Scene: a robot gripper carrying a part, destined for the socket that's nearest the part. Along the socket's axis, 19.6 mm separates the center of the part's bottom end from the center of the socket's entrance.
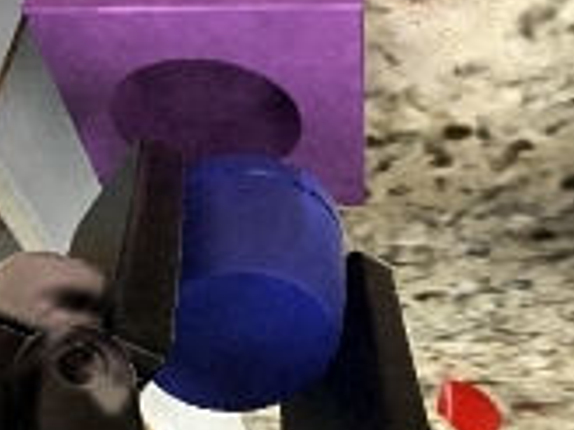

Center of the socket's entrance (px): [205, 122]
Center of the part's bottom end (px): [238, 234]
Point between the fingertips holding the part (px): [234, 249]
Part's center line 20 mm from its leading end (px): [237, 337]
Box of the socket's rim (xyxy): [108, 58, 302, 175]
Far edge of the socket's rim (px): [199, 175]
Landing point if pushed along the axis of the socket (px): [250, 131]
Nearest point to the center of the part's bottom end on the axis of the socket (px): [188, 224]
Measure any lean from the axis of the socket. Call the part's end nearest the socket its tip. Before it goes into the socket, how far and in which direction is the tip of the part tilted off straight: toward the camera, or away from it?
21° away from the camera
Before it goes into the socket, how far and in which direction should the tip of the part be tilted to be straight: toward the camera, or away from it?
21° toward the camera
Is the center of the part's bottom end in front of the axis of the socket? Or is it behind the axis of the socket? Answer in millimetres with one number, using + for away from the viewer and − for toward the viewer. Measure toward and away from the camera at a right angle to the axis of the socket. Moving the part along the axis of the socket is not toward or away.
0.9
